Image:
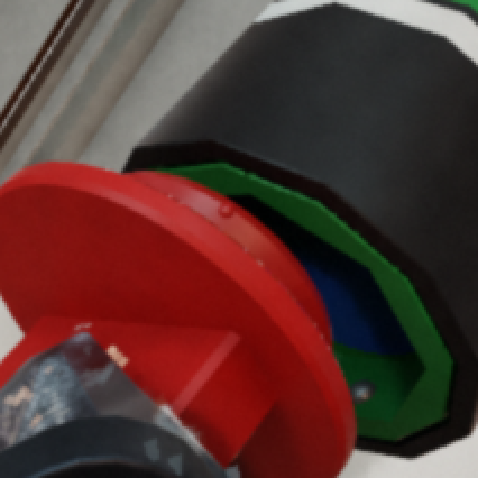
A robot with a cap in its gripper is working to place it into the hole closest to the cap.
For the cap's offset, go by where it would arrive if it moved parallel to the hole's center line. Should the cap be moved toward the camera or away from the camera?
away from the camera
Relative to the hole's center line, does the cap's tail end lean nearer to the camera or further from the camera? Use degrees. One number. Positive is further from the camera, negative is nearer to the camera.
-2
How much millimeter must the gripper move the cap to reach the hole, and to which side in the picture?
10.0 mm to the right
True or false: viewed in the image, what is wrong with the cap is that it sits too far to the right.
False
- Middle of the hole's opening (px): (279, 313)
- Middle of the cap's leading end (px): (209, 286)
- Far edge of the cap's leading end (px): (169, 341)
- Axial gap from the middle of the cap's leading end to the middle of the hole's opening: 5.0 mm
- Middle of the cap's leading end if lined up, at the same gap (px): (260, 338)
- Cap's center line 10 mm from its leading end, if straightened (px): (167, 336)
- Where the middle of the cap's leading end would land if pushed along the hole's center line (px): (229, 262)
